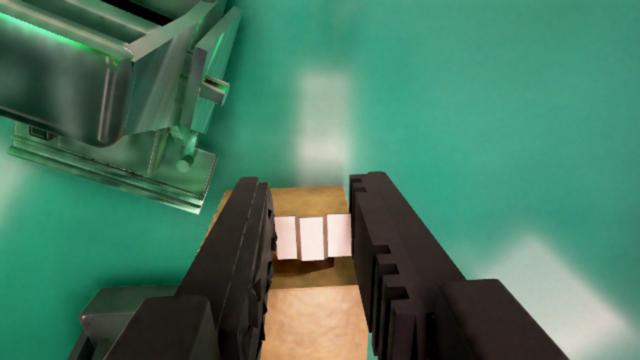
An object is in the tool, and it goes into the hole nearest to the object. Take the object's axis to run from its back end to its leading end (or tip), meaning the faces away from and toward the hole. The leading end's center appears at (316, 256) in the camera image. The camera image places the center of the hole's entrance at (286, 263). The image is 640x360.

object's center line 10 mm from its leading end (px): (314, 214)
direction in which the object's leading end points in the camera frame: [0.03, 0.92, 0.38]

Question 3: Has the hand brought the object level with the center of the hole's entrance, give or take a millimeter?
no
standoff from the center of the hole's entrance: 4 mm
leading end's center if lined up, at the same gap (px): (284, 248)
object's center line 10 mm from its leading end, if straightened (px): (314, 215)
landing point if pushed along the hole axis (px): (316, 272)

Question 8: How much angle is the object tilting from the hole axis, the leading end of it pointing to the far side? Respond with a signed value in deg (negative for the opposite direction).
-2

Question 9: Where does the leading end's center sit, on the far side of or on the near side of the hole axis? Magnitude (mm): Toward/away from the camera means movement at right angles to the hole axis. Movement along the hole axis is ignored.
near side, 4 mm

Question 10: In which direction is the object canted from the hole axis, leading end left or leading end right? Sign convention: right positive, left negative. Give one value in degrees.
0
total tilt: 2 deg
